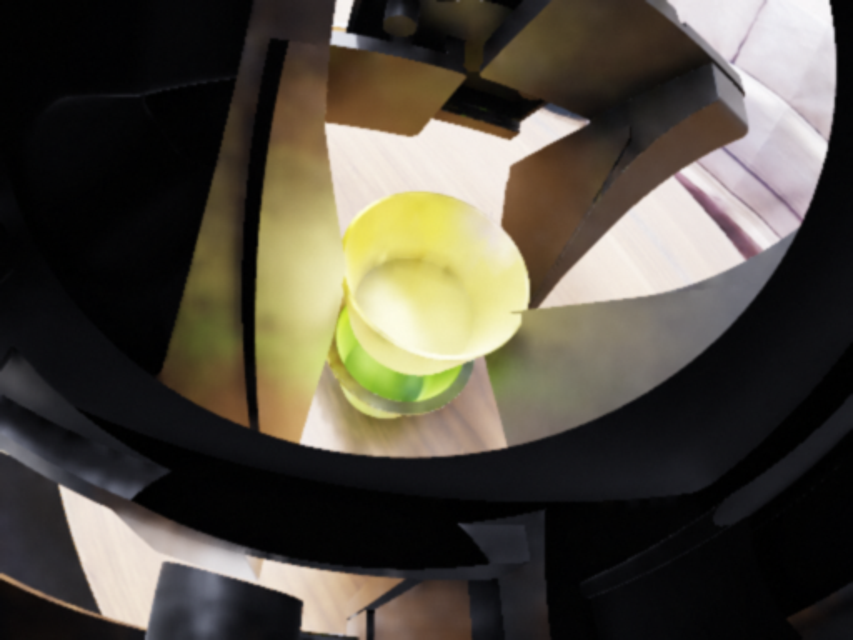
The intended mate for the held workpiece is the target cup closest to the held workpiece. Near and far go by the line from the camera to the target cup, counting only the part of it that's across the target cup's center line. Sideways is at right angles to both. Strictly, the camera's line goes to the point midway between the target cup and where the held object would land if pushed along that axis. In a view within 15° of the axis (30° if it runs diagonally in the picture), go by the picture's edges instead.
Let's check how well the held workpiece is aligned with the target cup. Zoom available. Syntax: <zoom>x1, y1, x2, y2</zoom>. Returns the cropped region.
<zoom>270, 210, 530, 470</zoom>
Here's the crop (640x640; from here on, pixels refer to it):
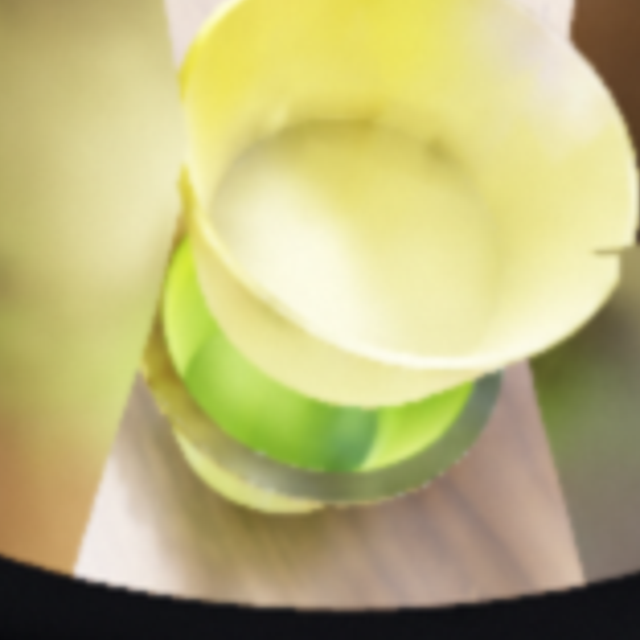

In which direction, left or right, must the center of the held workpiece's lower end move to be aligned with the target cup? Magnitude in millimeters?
0.4 mm right

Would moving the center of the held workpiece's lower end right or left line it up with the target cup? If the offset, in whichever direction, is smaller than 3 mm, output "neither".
neither

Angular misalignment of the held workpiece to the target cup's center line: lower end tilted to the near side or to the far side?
far side

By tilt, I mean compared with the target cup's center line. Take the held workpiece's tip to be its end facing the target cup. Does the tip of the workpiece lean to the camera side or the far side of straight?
It leans to the far side, by 7°.
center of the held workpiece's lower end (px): (357, 250)
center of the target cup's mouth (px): (327, 315)
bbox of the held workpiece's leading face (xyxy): [191, 113, 510, 409]
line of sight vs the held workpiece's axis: 30°
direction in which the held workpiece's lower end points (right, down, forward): [-0.26, 0.42, 0.87]
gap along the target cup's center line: 17.0 mm
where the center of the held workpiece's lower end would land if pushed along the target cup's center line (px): (325, 312)
